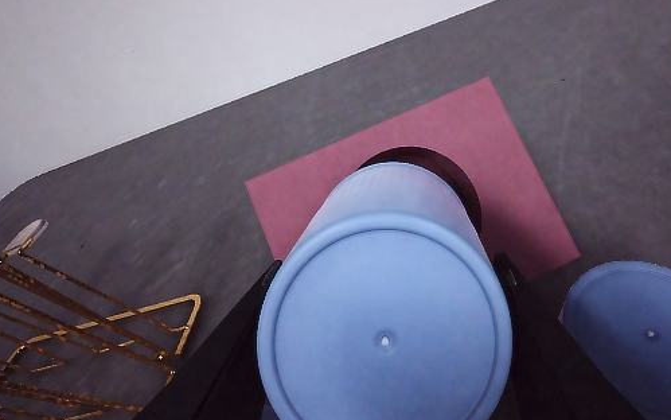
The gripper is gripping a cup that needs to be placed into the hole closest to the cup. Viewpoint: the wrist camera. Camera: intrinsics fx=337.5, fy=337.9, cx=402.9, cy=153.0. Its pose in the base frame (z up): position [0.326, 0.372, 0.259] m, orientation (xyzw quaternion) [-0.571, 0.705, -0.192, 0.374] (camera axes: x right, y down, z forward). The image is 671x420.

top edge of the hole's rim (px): (409, 146)
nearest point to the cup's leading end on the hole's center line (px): (411, 218)
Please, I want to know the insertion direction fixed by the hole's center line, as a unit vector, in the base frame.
[0.64, 0.22, -0.74]
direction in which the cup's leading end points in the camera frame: [-0.01, 0.05, 1.00]
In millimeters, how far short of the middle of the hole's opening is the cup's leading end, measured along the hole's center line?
Hard to tell when looking along the axis: roughly 2 to 23 mm. A side view would settle it.
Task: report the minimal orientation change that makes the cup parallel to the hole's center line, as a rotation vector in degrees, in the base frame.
[1, 6, 3]
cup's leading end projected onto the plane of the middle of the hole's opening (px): (393, 237)
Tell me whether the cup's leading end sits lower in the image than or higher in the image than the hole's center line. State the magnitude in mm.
11.6 mm lower
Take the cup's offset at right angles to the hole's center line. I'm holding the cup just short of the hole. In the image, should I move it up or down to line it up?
up
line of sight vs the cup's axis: 12 degrees
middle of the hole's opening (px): (409, 217)
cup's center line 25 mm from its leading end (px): (392, 251)
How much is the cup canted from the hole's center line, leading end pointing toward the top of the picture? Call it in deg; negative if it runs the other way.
6
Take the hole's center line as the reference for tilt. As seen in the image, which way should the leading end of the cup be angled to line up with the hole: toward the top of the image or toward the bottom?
bottom
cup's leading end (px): (393, 240)
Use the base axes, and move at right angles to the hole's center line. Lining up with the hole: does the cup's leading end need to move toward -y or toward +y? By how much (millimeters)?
12.1 mm -y
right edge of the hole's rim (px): (481, 217)
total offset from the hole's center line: 15.2 mm
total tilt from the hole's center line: 6 degrees
